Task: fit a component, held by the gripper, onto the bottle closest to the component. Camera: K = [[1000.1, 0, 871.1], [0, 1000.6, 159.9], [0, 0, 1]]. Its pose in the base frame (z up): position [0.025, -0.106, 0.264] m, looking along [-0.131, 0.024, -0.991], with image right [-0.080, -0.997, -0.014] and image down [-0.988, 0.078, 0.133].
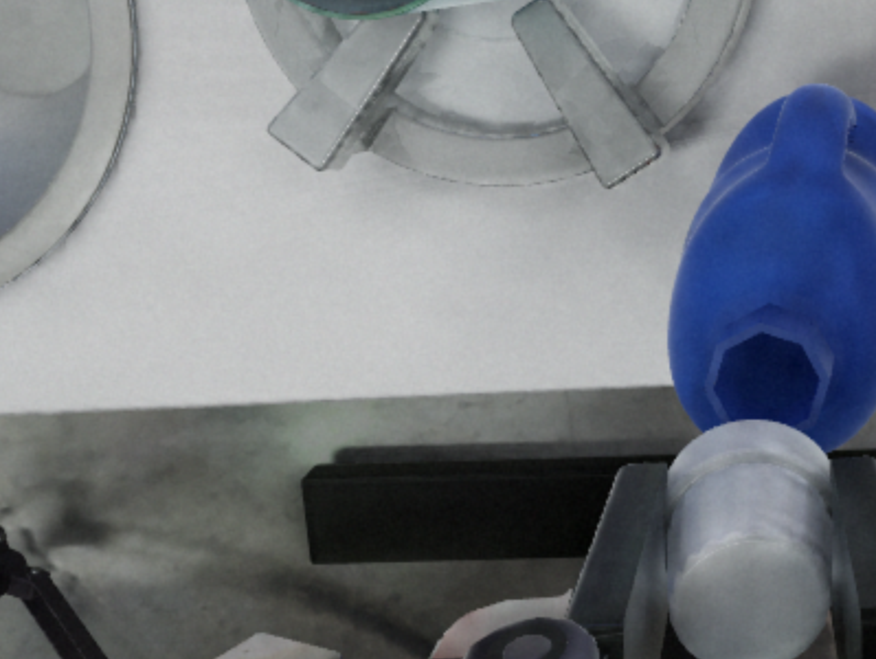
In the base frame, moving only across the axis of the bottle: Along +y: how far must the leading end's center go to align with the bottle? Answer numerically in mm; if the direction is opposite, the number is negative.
-1
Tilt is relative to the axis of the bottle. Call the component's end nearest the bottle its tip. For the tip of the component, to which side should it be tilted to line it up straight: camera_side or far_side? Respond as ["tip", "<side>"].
["tip", "far_side"]
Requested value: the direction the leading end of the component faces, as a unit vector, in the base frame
[0.09, 0.12, -0.99]
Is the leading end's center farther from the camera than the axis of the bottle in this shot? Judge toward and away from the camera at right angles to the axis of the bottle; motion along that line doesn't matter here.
Yes
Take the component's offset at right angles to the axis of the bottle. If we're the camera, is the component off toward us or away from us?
away from us
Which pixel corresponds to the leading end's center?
x=750, y=498
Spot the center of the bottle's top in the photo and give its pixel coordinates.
x=767, y=385
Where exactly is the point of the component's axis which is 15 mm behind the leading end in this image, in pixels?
x=750, y=562
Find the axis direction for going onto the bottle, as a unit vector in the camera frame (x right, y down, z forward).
[0.01, -0.13, 0.99]
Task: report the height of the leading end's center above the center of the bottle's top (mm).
16
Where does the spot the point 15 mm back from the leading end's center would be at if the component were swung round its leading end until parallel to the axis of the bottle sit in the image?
x=734, y=554
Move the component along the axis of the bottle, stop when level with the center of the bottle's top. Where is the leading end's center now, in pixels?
x=764, y=451
